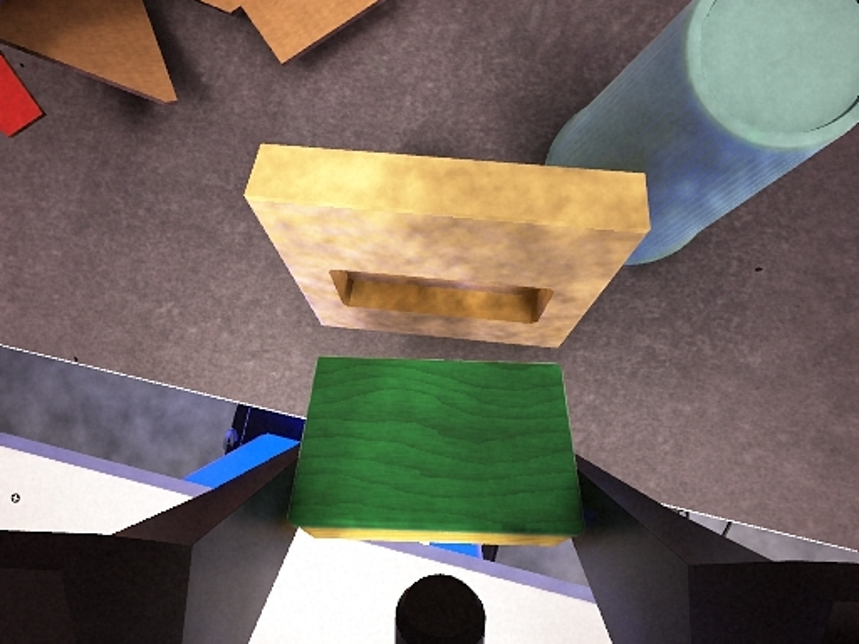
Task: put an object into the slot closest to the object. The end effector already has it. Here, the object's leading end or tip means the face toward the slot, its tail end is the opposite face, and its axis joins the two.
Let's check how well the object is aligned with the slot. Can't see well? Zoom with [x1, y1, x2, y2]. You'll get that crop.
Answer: [240, 124, 760, 644]
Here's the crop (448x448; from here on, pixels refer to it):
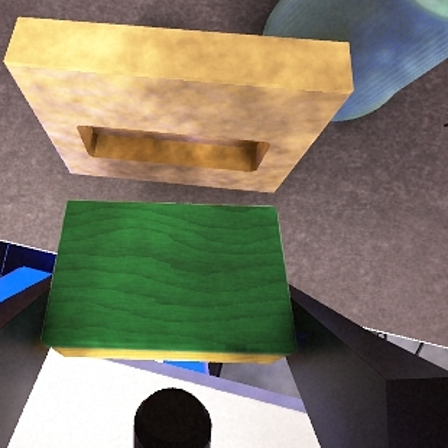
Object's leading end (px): [170, 217]
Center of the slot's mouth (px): [172, 150]
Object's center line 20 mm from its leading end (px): [169, 271]
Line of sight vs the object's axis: 64 degrees
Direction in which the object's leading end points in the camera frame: [0.03, -0.84, 0.54]
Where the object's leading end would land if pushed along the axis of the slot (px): [177, 146]

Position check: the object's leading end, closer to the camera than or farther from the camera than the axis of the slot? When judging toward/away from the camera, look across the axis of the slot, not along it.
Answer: Closer

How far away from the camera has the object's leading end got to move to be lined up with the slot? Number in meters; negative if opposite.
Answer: +0.0044

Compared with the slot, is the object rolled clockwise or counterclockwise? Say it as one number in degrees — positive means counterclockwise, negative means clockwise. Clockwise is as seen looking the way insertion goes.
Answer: 0

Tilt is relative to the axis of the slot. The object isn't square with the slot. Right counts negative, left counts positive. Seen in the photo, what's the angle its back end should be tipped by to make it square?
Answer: 4°

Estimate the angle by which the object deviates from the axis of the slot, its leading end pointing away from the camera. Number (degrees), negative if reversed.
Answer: +10

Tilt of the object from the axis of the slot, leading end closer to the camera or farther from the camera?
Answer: Farther
